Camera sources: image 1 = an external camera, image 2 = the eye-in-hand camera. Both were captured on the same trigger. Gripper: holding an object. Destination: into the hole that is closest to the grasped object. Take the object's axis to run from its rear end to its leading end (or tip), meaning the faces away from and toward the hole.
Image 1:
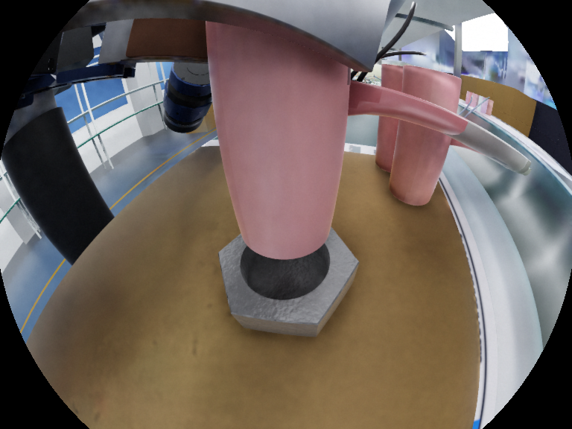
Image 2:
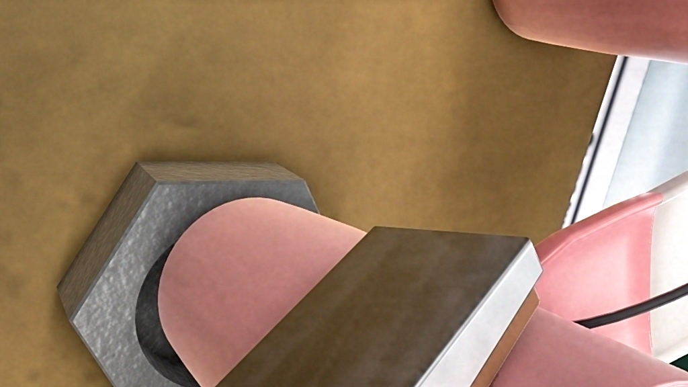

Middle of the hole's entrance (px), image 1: [284, 258]
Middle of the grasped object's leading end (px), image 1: [285, 226]
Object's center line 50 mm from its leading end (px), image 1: [280, 94]
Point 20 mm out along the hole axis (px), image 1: [278, 224]
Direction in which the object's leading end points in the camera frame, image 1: [0.02, 0.78, 0.62]
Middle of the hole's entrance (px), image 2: [226, 307]
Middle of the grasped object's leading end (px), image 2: [246, 286]
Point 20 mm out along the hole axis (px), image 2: [260, 347]
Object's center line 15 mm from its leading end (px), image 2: [280, 311]
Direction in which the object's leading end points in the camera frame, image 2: [-0.51, -0.19, 0.84]
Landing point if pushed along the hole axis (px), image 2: [229, 268]
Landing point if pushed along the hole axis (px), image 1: [287, 243]
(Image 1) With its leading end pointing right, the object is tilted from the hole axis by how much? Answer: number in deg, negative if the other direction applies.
-4.1
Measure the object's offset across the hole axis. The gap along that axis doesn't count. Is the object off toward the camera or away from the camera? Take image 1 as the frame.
away from the camera
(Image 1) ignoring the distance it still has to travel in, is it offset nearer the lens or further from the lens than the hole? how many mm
further from the lens, 8.2 mm
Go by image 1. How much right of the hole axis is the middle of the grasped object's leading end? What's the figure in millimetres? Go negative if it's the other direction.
2.3
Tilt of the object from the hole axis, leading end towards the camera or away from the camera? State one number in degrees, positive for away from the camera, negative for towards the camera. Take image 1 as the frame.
-2.4
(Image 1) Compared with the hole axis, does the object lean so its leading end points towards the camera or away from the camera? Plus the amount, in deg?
Towards, 2.4°
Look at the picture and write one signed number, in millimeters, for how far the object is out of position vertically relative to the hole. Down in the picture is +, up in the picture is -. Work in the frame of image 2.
-8.4 mm
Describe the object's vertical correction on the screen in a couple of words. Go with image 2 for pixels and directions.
Move it down
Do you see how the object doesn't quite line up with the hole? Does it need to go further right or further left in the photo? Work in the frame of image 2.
It needs to go further left.
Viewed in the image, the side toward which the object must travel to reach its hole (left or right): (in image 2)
Left
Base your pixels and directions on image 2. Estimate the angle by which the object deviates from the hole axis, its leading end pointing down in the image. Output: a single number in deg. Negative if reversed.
3.0
